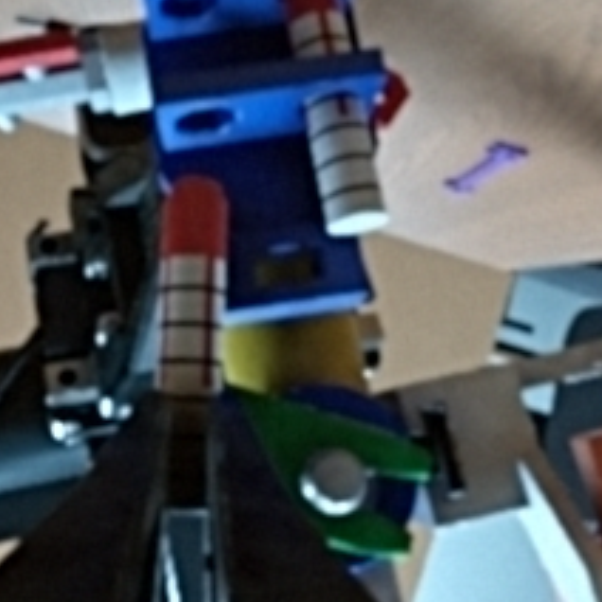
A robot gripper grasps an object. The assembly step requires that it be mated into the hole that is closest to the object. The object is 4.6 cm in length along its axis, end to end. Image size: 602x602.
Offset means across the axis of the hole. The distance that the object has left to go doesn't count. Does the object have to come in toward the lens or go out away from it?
out
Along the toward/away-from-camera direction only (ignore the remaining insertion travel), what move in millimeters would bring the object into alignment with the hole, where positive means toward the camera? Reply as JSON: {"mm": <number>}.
{"mm": -6}
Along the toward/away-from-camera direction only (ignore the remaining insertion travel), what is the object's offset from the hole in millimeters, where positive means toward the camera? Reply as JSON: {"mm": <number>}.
{"mm": 6}
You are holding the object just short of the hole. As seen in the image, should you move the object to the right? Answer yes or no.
Yes
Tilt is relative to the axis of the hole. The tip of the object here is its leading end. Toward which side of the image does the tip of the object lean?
Right
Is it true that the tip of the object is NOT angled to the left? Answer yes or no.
yes
